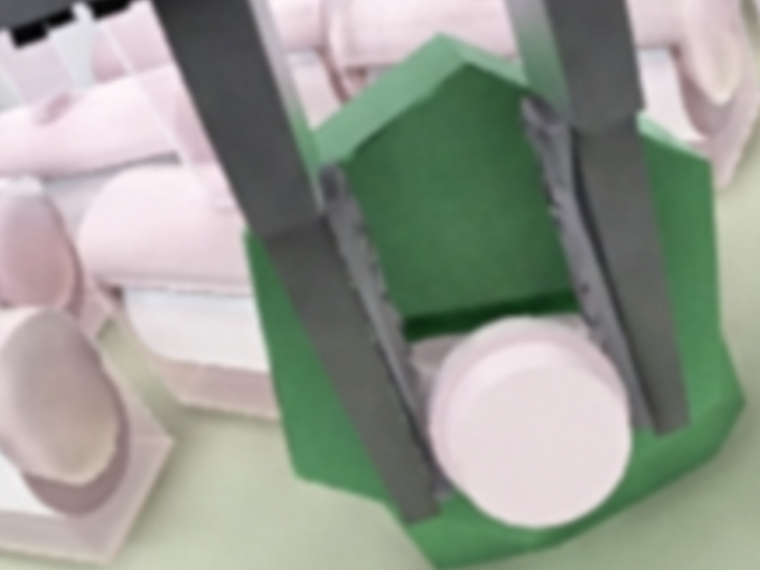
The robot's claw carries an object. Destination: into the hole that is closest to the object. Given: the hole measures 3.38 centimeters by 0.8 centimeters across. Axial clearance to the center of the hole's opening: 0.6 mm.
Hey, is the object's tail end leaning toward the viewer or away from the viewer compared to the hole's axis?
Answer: toward
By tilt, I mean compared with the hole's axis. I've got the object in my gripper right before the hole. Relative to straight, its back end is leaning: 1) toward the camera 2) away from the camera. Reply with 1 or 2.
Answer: 1
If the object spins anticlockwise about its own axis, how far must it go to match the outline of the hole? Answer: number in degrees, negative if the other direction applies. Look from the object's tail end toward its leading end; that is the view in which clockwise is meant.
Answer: -1
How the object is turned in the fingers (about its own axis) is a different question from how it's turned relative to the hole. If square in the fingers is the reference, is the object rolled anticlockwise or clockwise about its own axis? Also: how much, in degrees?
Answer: clockwise, 9°
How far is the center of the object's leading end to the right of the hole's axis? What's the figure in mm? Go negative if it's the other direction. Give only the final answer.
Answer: -2
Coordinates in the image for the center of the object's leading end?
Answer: (490, 337)
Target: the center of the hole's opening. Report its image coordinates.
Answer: (500, 327)
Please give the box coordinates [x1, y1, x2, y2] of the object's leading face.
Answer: [405, 312, 573, 361]
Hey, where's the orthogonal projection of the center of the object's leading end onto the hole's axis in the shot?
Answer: (501, 329)
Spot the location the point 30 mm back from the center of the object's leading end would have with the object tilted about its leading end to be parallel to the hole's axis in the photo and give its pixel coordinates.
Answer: (534, 441)
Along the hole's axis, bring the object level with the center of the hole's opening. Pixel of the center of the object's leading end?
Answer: (489, 335)
